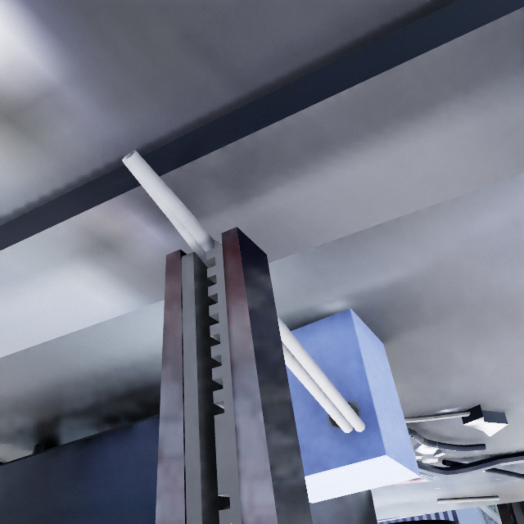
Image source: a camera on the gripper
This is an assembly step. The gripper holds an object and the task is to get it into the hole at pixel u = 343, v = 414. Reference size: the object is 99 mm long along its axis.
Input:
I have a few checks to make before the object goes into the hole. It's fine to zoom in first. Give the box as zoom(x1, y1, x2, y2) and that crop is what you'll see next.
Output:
zoom(280, 330, 430, 480)
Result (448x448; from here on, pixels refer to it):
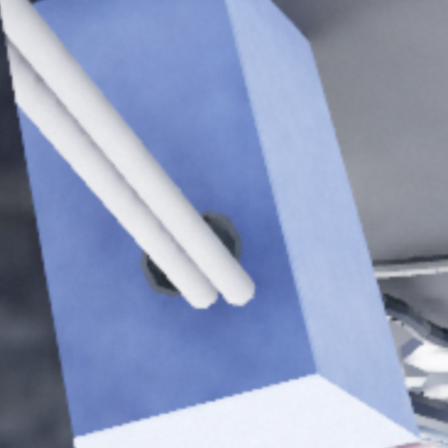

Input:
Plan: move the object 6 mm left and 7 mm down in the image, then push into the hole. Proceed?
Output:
Not yet. That move goes the wrong way. Tilt the object's tail end 14 degrees down in the image, pivoting on its leading end. Move the object 6 mm left and 7 mm up in the image. Then slide it straight in.
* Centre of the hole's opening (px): (190, 253)
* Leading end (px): (224, 294)
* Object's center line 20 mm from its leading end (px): (132, 184)
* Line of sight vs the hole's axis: 27 degrees
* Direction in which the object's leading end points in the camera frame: [0.50, 0.67, 0.55]
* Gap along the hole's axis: 7 mm
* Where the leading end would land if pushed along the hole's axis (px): (251, 312)
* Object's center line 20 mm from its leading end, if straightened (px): (135, 236)
